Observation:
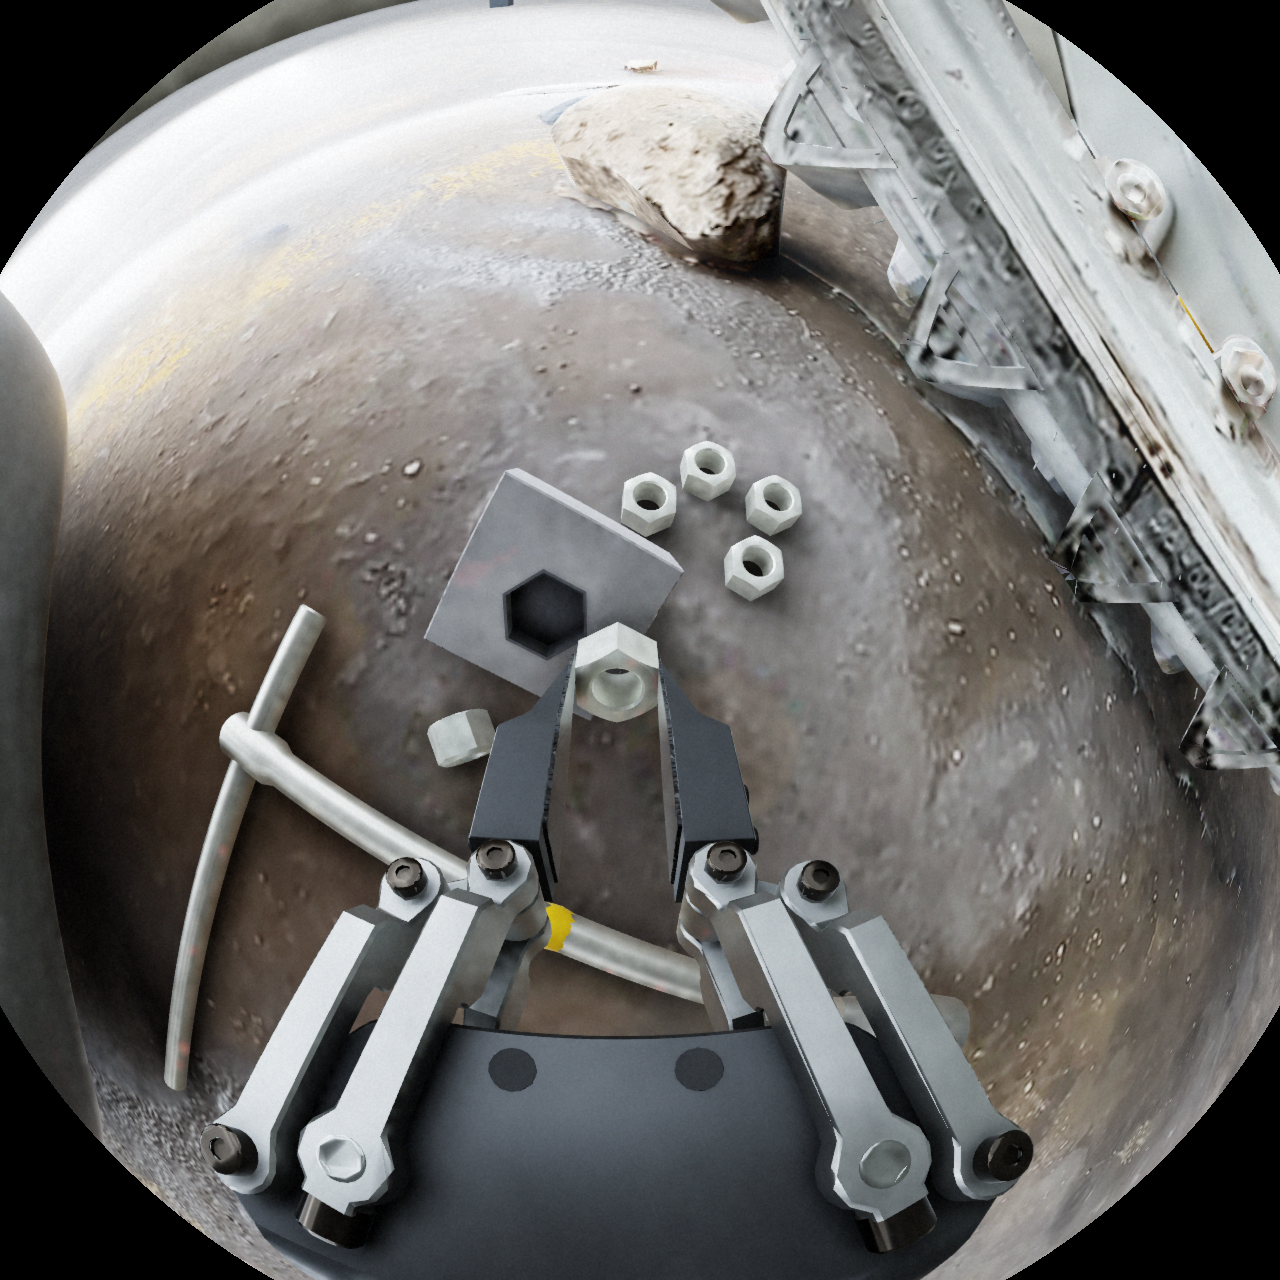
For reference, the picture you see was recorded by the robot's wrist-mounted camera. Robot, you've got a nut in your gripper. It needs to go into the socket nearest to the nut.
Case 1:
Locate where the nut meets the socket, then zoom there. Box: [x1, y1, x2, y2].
[460, 500, 770, 810]
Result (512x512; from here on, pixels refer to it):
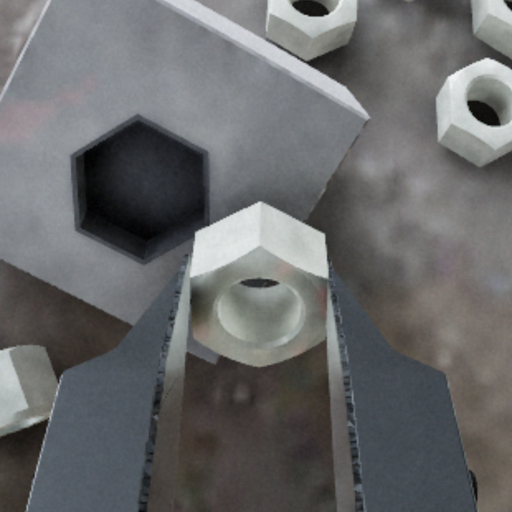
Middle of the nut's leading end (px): [259, 257]
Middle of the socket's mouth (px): [140, 191]
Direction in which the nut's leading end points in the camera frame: [-0.03, -0.55, 0.83]
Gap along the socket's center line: 5.7 mm
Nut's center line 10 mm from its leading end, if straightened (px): [264, 284]
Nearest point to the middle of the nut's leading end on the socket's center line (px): [137, 203]
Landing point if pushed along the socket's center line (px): [257, 244]

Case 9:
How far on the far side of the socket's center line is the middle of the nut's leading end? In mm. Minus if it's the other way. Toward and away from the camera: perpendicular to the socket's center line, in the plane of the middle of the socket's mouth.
8.5

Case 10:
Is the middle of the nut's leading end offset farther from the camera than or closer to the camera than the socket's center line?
Farther

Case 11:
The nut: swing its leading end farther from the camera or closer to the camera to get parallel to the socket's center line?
Farther
